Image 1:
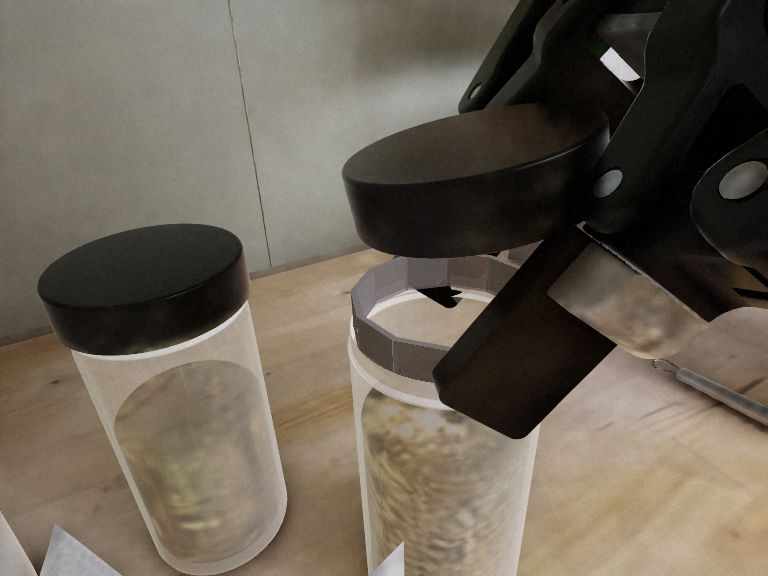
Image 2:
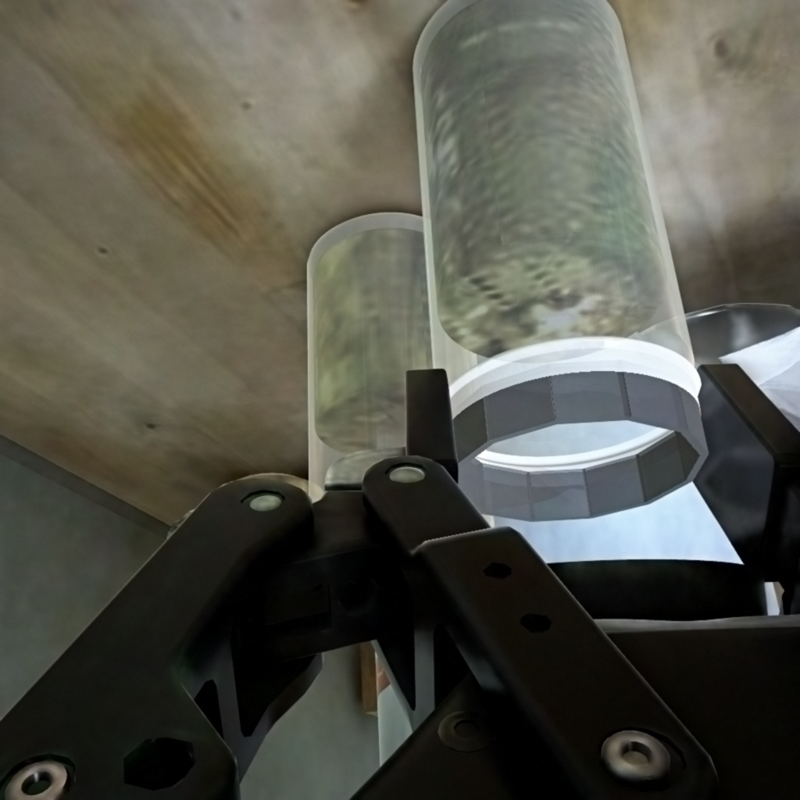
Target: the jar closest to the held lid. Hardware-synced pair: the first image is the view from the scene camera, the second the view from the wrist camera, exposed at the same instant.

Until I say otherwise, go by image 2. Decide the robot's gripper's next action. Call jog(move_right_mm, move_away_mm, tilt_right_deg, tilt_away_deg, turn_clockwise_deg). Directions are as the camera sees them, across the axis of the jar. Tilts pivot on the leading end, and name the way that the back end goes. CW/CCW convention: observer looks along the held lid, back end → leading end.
jog(-0.3, 5.1, 5, -11, 0)
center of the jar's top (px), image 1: (449, 290)
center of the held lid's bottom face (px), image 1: (475, 201)
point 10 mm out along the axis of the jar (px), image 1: (451, 250)
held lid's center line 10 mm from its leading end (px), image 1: (468, 154)
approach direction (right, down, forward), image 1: [0.03, 0.87, 0.49]
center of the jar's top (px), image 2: (575, 476)
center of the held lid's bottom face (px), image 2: (593, 580)
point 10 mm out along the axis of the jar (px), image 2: (584, 530)
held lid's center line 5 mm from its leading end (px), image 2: (596, 612)
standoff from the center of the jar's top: 20 mm
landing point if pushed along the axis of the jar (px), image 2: (575, 464)
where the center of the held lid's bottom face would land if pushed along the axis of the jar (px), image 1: (470, 286)
